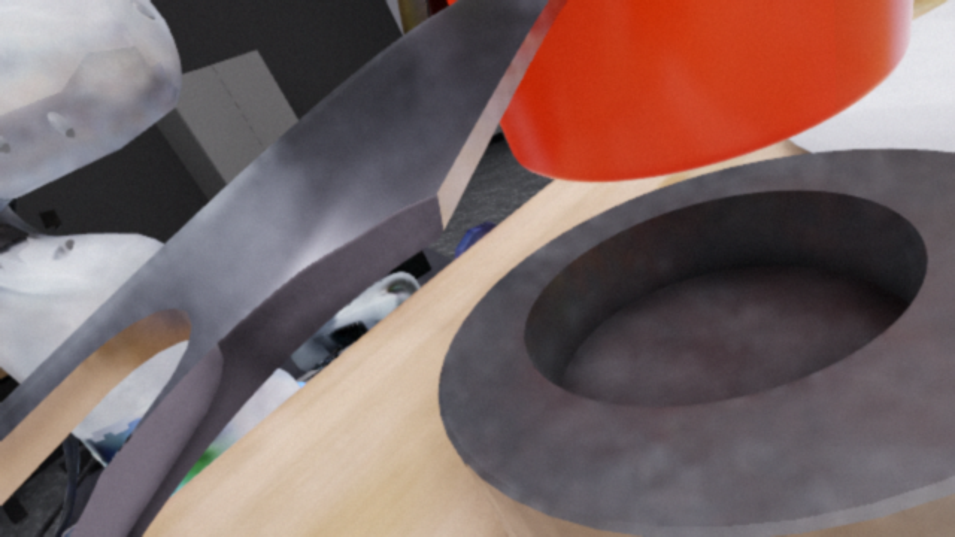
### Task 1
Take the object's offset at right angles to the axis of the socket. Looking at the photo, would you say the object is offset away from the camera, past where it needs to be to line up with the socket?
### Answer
Yes
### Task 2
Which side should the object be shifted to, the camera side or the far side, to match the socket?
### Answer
The camera side, 9.7 mm.
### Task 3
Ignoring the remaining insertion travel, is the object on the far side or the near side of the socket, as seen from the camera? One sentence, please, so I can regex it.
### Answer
It is on the far side.
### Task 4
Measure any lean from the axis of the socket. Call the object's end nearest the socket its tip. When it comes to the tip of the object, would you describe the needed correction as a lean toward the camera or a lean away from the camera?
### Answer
Toward
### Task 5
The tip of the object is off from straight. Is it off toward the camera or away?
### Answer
away
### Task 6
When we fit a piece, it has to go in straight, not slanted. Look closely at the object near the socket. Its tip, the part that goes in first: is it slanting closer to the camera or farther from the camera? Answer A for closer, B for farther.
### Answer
B
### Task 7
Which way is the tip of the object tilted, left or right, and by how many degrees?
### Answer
Left, 5 degrees
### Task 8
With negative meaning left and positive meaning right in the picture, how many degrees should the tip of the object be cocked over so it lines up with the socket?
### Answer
5°
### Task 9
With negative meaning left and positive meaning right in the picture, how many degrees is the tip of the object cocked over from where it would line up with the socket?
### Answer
-5°
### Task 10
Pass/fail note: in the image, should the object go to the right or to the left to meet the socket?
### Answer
To the left
